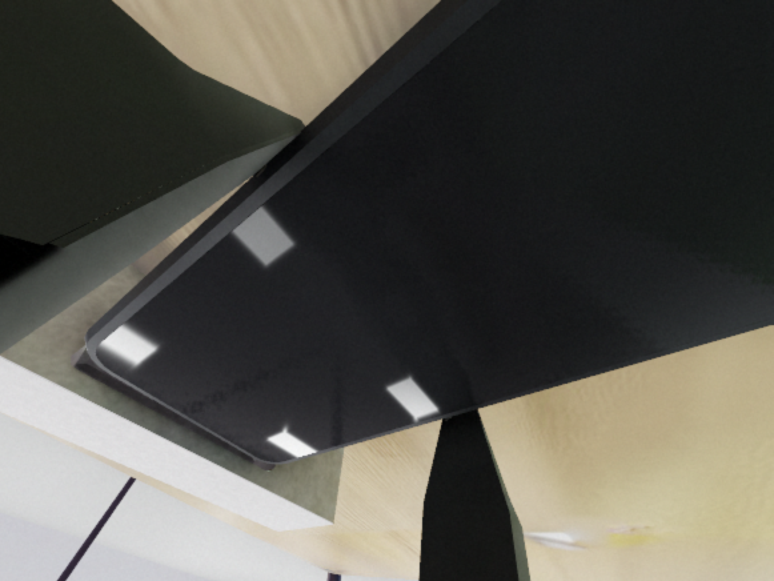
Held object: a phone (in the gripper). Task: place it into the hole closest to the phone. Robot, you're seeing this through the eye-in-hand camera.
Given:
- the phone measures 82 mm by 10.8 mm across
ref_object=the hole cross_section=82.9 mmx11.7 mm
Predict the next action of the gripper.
Tilt the phone's tail end 7.0° to the left, pivoting on its leading end. Move the phone 1.6 mm to the right and 1.0 mm toward the top of the picture. Then guide it straight in.
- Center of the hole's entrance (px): (194, 413)
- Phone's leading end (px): (195, 410)
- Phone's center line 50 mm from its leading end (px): (296, 361)
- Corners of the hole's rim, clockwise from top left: (63, 362), (95, 336), (281, 447), (272, 474)
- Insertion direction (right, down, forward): [-0.74, 0.46, 0.49]
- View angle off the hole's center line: 27.1°
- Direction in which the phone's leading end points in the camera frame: [-0.82, 0.42, 0.40]
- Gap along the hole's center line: 5.4 mm
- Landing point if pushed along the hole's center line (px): (189, 414)
